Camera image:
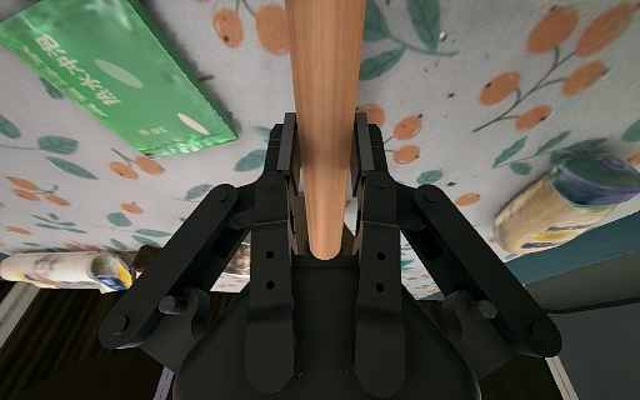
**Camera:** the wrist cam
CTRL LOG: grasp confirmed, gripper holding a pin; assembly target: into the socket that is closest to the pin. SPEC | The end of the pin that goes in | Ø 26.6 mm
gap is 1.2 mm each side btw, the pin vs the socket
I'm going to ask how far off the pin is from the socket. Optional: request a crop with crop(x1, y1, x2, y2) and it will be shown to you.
crop(260, 160, 390, 290)
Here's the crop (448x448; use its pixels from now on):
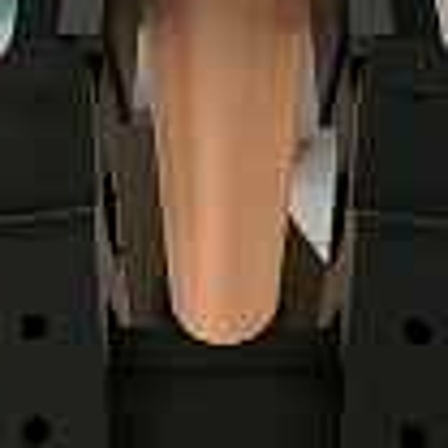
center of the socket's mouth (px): (217, 303)
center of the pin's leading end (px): (224, 296)
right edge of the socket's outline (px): (275, 297)
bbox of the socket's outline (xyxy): [160, 251, 275, 360]
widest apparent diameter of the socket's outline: 116 px
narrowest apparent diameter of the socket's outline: 108 px
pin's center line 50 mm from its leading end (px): (224, 165)
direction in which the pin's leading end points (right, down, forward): [0.02, 0.67, 0.74]
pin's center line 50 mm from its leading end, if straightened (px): (214, 193)
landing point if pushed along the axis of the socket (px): (225, 302)
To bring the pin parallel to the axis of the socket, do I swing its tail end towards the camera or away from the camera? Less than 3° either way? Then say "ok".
towards
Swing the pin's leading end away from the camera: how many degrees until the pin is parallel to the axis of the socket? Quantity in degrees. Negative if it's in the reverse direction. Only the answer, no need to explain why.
7
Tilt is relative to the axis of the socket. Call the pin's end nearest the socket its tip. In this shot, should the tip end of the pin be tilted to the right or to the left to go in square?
It should be tilted to the right.
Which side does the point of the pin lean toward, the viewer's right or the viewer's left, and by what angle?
The viewer's left, 3°
